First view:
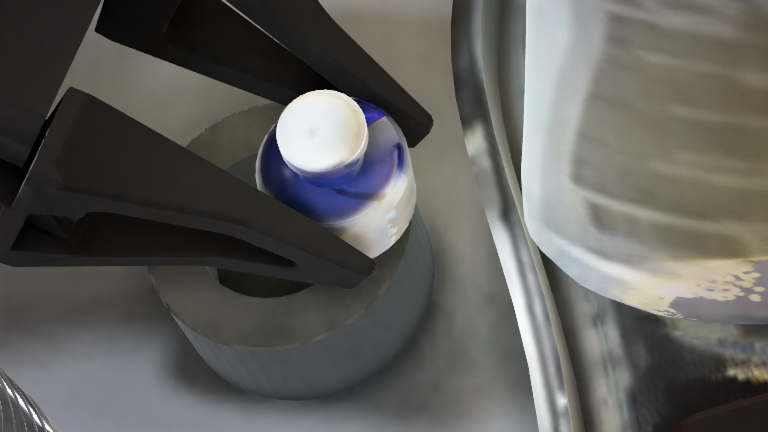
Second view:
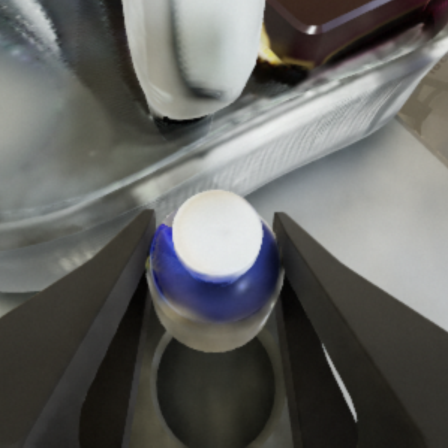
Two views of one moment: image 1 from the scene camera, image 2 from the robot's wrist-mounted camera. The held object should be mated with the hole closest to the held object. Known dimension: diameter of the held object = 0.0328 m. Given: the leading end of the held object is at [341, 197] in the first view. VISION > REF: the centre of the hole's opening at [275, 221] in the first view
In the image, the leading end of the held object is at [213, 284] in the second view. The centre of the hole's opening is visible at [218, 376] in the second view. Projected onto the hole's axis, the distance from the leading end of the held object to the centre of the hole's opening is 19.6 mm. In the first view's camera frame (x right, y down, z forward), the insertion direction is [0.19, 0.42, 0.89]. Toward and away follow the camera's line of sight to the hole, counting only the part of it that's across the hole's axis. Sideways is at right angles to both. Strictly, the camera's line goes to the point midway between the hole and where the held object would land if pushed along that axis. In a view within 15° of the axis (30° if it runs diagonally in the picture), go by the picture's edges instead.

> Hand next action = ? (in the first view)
Tilt the held object's rear end 3° left and 4° away from the camera, pivoting on its leading end. Move the held object 15.4 mm left and 12.5 mm away from the camera. Then slide it straight in.
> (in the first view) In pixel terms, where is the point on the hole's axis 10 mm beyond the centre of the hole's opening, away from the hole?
[265, 202]
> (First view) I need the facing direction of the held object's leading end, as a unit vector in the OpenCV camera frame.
[0.12, 0.39, 0.91]
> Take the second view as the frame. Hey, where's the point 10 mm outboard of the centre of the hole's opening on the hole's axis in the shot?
[220, 373]
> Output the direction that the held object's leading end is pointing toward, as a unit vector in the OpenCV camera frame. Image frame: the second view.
[-0.05, 0.62, 0.78]
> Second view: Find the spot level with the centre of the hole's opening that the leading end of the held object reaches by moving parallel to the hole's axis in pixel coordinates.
[211, 300]
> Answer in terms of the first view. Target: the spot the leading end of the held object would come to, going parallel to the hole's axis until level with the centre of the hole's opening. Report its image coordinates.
[359, 234]
